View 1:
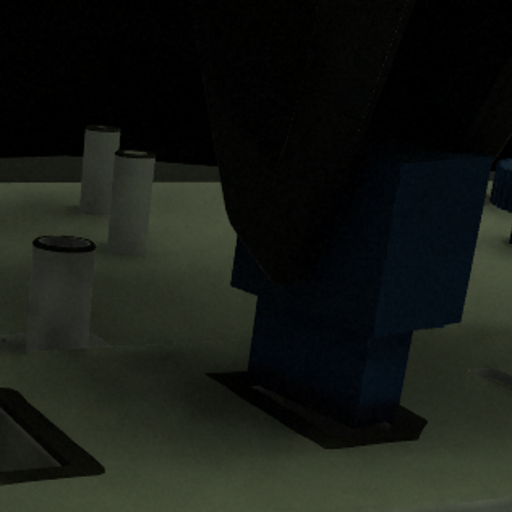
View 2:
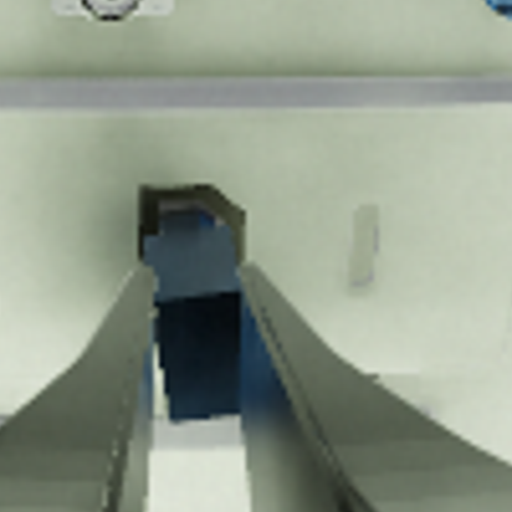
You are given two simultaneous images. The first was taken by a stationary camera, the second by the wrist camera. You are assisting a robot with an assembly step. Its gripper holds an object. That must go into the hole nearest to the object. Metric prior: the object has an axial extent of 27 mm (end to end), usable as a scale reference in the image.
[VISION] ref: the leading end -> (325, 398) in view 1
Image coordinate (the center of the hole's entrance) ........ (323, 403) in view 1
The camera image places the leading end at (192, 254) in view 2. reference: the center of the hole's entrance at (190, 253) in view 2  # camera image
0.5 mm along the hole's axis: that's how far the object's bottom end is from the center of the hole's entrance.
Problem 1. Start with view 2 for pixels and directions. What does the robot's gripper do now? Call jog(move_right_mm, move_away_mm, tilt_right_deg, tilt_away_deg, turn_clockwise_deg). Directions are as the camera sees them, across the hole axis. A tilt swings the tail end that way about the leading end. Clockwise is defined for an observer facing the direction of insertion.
jog(-0.3, 0.2, 1, 0, 0)
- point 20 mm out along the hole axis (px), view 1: (353, 216)
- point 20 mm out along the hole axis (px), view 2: (198, 329)
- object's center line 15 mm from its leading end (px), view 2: (197, 309)
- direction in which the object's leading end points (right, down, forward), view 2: [0.00, -0.32, 0.95]
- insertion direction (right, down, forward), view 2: [-0.01, -0.32, 0.95]
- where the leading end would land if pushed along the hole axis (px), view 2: (192, 252)
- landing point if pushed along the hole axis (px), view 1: (324, 402)
